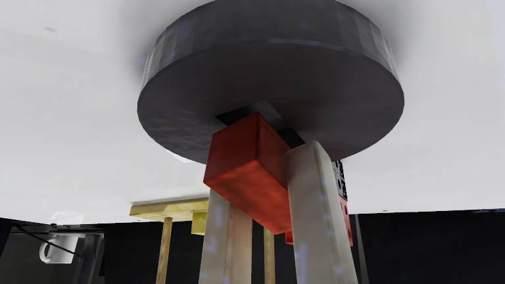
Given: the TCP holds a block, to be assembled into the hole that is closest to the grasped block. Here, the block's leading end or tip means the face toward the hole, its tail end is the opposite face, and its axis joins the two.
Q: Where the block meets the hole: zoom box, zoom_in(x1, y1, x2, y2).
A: zoom_in(160, 50, 350, 240)
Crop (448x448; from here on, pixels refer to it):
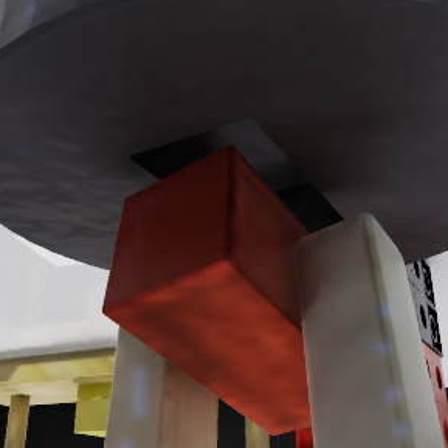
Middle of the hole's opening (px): (254, 197)
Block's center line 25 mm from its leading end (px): (254, 347)
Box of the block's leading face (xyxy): [121, 141, 367, 331]
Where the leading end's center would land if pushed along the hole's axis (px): (252, 197)
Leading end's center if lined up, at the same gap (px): (255, 252)

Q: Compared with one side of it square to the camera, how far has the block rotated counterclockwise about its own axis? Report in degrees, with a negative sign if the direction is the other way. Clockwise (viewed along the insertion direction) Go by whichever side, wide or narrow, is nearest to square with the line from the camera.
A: +32.2

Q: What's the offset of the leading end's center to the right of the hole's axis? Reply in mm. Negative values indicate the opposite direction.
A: 0

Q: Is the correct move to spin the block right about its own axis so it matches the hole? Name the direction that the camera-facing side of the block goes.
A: Yes

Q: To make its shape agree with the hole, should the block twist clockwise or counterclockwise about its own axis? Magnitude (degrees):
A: Clockwise, 5.4°

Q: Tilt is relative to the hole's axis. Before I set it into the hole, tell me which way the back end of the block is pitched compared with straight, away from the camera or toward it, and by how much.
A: Toward the camera by 18.5°

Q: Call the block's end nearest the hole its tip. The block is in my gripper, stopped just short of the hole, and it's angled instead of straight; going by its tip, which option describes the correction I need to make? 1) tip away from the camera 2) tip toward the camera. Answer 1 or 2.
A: 2
